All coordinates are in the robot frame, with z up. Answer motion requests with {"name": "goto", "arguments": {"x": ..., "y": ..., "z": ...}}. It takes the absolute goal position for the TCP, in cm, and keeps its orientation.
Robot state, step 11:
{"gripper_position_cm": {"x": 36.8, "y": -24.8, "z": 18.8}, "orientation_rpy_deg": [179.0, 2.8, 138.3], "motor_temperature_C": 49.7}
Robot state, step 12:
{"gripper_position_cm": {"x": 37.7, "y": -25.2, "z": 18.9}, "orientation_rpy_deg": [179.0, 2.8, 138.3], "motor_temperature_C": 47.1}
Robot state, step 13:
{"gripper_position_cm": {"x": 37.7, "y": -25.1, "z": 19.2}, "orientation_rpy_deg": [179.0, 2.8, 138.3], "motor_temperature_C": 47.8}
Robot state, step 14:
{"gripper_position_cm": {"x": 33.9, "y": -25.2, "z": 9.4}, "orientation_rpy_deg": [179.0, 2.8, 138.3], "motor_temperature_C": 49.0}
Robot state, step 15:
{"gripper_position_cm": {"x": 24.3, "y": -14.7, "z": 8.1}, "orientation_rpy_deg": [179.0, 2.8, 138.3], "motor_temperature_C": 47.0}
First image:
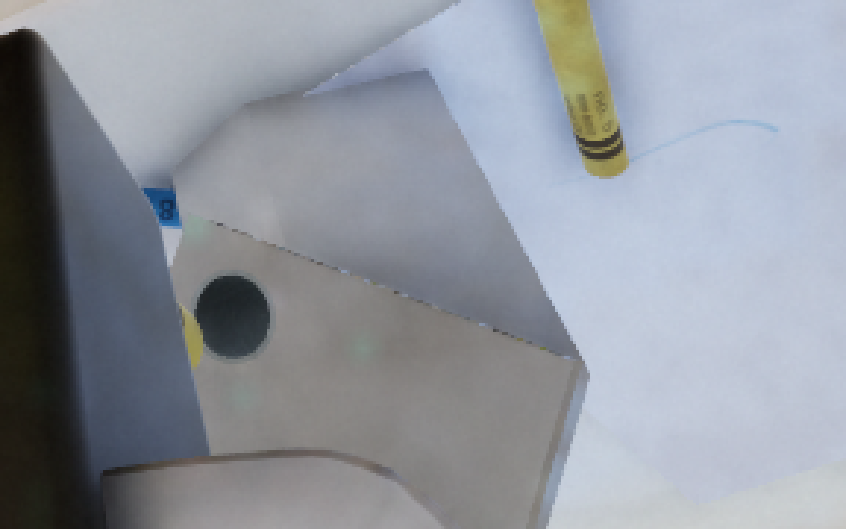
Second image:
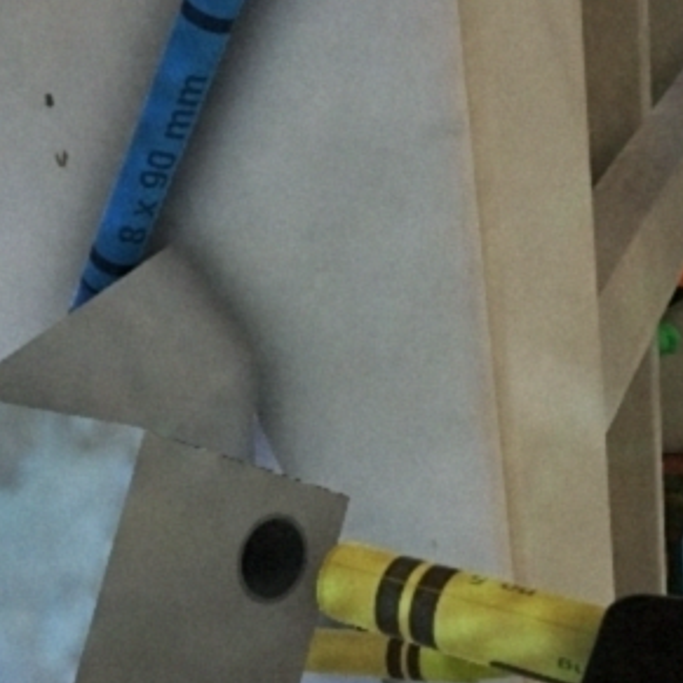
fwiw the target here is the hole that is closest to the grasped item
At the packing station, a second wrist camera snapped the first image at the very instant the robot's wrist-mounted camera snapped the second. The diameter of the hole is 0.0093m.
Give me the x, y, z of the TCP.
{"x": 24.3, "y": -14.7, "z": 8.1}
